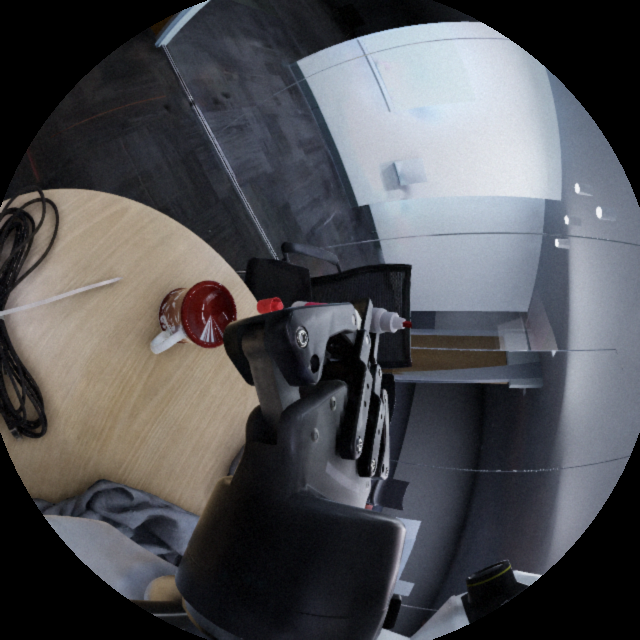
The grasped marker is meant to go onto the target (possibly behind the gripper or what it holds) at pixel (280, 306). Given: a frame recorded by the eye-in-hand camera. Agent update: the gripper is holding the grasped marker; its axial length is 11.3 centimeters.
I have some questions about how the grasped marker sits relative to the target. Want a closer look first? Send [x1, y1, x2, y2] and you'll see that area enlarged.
[230, 260, 330, 360]
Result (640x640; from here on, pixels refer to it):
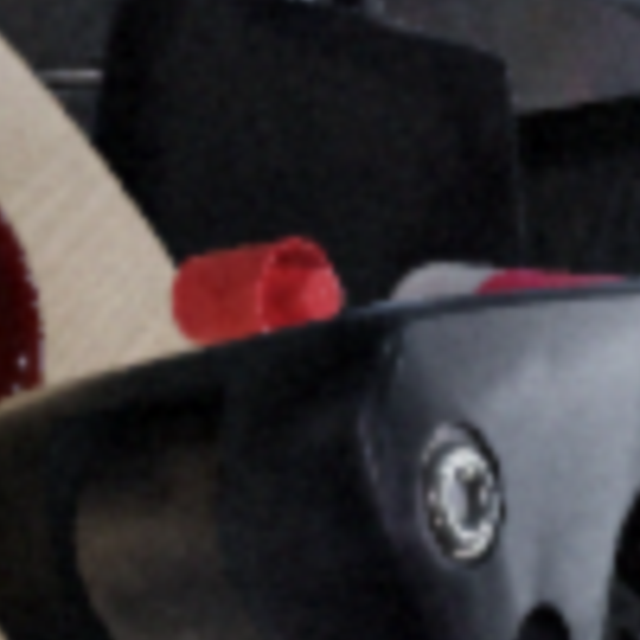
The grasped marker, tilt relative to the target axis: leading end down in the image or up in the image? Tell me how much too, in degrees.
4.9° up
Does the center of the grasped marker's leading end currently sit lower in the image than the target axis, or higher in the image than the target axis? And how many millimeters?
5.2 mm lower
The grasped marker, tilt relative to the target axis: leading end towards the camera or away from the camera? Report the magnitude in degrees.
15.8° away
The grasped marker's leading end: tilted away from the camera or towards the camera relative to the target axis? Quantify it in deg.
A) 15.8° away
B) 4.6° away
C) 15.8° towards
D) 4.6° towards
A
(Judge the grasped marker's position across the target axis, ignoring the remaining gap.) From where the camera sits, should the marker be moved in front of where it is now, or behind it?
behind
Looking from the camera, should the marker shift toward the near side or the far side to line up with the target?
Far side
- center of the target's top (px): [324, 296]
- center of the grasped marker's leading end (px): [432, 326]
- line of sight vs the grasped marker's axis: 38.0°
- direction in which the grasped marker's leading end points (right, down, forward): [-0.68, -0.10, 0.72]
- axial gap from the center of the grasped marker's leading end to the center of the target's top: 25.5 mm
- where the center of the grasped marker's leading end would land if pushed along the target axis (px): [300, 331]
